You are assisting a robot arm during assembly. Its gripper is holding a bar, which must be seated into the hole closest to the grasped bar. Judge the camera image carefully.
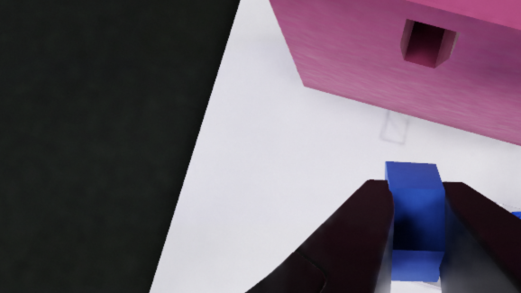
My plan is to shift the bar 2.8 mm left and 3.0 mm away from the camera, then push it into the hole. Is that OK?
Not yet. Tilt the bar's back end 14.9° left, pivoting on its leading end. Then make that move, and slide it straight in.
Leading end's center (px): (411, 160)
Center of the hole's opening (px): (426, 47)
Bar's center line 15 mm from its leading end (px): (411, 244)
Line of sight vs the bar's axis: 82.9°

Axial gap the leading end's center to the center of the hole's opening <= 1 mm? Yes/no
No
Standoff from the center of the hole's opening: 22.4 mm
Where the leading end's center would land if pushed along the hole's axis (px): (441, 46)
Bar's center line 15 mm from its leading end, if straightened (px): (389, 241)
